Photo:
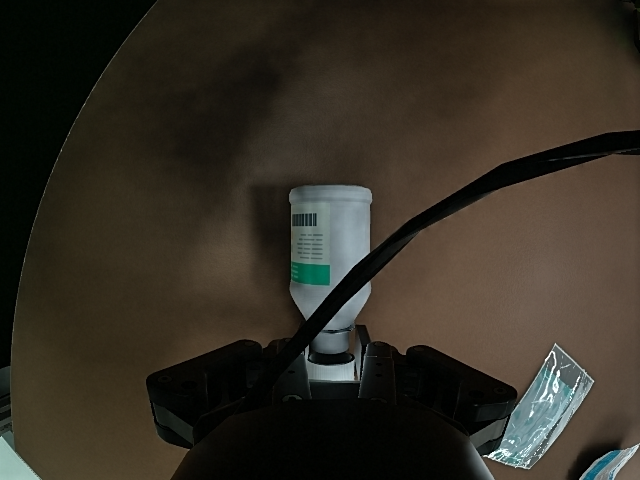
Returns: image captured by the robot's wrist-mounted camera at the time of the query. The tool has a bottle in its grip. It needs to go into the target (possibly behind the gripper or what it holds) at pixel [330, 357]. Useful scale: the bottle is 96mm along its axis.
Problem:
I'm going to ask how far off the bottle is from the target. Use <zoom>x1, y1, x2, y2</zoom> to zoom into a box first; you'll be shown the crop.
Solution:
<zoom>210, 190, 420, 400</zoom>
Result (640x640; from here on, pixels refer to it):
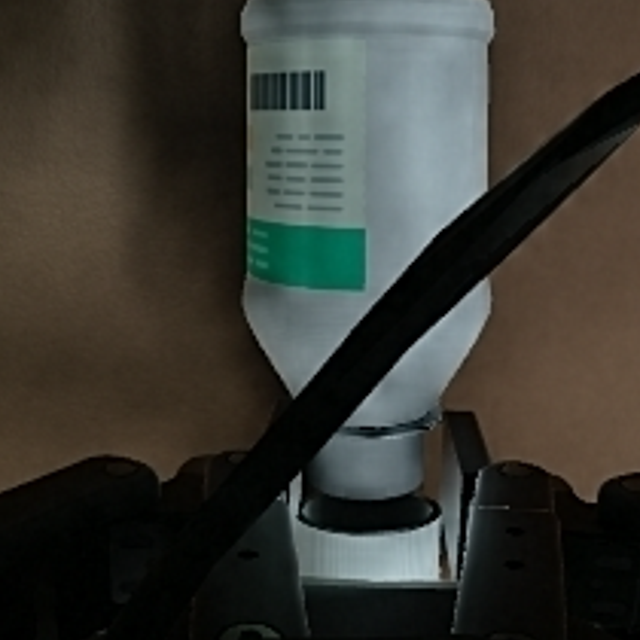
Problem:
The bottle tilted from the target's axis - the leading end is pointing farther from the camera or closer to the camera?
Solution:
farther
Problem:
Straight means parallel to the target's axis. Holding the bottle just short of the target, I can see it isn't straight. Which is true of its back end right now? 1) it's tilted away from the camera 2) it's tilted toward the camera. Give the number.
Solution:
2
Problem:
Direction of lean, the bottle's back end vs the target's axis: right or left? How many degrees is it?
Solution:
0°
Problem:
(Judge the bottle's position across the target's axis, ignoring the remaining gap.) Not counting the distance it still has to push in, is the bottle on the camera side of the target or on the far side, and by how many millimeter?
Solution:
On the far side, 3.1 mm.
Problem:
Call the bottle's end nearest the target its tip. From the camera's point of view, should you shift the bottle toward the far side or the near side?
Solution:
The near side
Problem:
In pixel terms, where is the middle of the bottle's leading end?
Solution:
(365, 478)
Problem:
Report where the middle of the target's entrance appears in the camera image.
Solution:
(367, 509)
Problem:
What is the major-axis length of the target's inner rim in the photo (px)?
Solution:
128
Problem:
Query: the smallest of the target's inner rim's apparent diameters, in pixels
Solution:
42
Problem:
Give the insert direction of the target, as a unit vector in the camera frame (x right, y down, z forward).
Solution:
[0.00, 1.00, -0.04]
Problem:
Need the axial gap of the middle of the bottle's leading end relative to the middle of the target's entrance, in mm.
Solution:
5.7
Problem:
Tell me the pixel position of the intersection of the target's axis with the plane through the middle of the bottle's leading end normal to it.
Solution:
(367, 483)
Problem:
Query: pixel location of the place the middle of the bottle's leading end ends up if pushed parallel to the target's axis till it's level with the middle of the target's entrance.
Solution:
(365, 504)
